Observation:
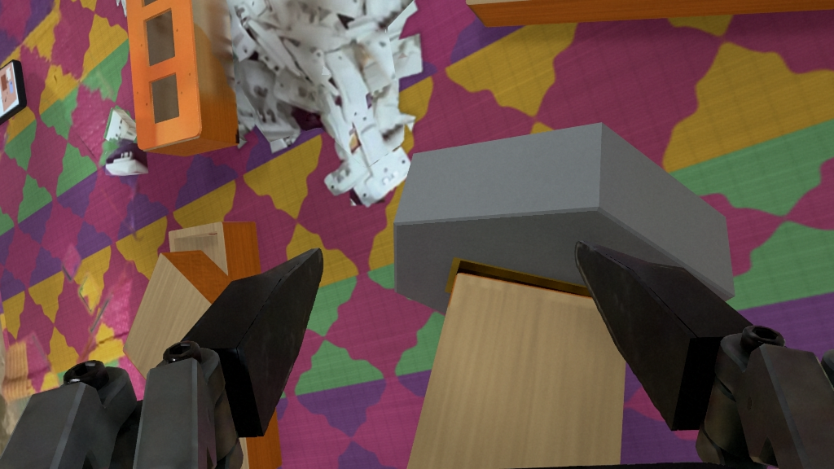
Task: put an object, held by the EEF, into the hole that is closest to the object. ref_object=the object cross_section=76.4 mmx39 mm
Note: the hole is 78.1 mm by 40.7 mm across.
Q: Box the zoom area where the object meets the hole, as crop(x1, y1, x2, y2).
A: crop(390, 129, 730, 469)
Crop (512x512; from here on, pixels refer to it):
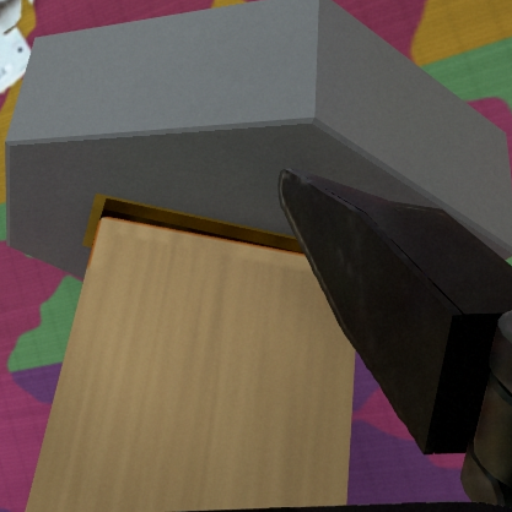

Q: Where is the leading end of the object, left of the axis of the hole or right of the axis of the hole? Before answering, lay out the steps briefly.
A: Leading end at [218, 262], hole at [215, 249]
Gap along the axis ≈ 3.6 mm
Pushed straight in, it lands at [219, 251]
Its miss has a component of 4.0 px right
Scale that way ≈ 3.18 px/mm
Offset = 4.0 / 3.18 = 1.3 mm
Final answer: right

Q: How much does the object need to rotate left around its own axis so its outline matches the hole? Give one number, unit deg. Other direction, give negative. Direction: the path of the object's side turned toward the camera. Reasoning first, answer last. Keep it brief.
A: Across its leading end, its midline runs from [104, 239] to [342, 286]
Matched to the hole, that would run from [105, 231] to [335, 293]
So it's rolled about 10° left
Final answer: -10

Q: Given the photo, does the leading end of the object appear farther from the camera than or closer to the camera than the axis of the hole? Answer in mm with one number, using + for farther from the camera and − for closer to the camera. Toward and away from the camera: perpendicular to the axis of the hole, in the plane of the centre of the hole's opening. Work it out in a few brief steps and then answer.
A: Leading end at [218, 262], hole at [215, 249]
Gap along the axis ≈ 3.6 mm
Pushed straight in, it lands at [219, 251]
Its miss has a component of 1.5 px farther from the camera
Scale that way ≈ 1.2 px/mm
Offset = 1.5 / 1.2 = 1.2 mm
Final answer: 1.2

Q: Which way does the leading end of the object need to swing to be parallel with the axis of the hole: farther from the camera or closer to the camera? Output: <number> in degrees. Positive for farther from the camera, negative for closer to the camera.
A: 0

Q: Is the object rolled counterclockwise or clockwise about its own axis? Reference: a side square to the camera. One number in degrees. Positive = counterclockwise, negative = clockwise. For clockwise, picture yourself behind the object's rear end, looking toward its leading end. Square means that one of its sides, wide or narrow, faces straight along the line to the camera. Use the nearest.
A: -2

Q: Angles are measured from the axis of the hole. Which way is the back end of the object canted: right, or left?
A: It's canted left.

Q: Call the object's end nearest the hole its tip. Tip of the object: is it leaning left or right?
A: Right.
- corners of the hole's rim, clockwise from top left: [106, 198], [365, 254], [311, 295], [91, 245]
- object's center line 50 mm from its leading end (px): [193, 419]
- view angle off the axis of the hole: 67°
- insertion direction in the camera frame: [0.22, -0.86, 0.47]
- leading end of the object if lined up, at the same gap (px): [214, 260]
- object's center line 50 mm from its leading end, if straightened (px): [202, 421]
